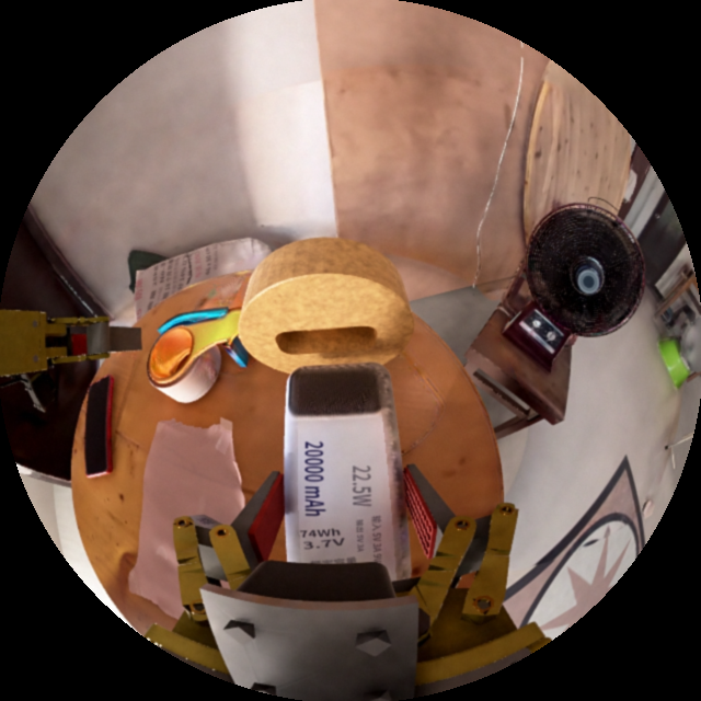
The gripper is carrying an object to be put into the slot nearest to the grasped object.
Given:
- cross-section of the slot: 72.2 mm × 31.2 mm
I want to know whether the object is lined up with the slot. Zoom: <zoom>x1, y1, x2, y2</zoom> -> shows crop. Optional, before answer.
<zoom>120, 310, 490, 680</zoom>
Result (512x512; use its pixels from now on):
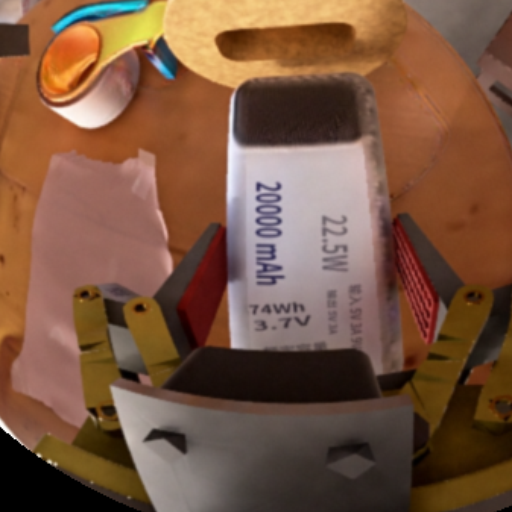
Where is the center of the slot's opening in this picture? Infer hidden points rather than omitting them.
(285, 43)
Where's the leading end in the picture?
(302, 82)
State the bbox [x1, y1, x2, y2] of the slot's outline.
[215, 22, 356, 61]
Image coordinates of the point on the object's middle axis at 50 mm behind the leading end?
(306, 178)
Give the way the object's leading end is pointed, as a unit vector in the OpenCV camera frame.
[-0.06, -0.85, 0.52]
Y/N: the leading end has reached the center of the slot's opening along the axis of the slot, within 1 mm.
no
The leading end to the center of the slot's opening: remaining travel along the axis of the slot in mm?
17.6 mm
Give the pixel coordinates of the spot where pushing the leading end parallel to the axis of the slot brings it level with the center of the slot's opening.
(301, 53)
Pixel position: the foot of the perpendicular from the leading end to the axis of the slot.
(286, 73)
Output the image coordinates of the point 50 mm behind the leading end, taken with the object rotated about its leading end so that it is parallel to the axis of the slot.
(308, 179)
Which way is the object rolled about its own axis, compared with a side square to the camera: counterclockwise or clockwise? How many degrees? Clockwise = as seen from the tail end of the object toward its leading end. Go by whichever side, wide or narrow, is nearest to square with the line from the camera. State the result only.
counterclockwise, 2°
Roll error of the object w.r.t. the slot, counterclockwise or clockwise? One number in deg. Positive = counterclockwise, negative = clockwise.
0
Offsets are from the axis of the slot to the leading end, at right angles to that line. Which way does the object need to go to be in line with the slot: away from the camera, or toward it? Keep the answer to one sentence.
It needs to go toward the camera.
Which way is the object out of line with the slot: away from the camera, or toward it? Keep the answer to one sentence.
It is out of line away from the camera.
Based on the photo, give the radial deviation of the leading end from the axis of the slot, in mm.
13.0 mm
